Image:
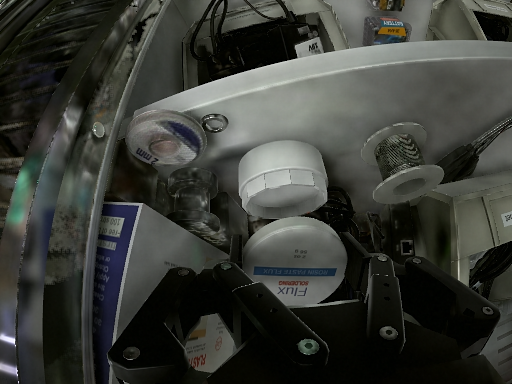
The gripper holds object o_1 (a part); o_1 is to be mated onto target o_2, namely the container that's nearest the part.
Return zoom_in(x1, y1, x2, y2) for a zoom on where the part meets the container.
zoom_in(210, 120, 420, 330)
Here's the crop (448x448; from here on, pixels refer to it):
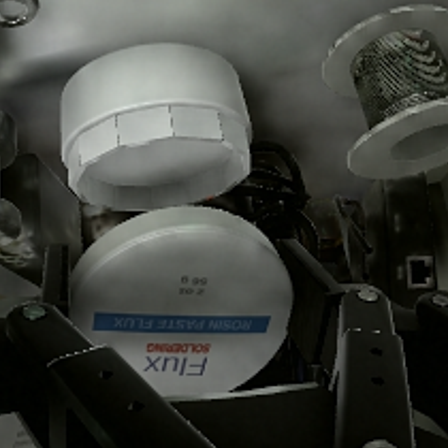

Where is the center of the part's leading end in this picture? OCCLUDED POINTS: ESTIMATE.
[176, 302]

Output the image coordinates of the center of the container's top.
[162, 179]

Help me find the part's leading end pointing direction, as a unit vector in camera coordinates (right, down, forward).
[-0.04, -0.37, 0.93]

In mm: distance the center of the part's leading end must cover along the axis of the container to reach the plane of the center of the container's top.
39 mm

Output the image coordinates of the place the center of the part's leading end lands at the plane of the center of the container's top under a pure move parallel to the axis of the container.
[161, 179]

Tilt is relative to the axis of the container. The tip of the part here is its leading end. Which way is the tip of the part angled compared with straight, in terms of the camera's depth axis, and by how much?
Away from the camera, 42.0°

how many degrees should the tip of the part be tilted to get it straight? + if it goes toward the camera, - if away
+42.0°

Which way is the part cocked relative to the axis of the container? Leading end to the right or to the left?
Left
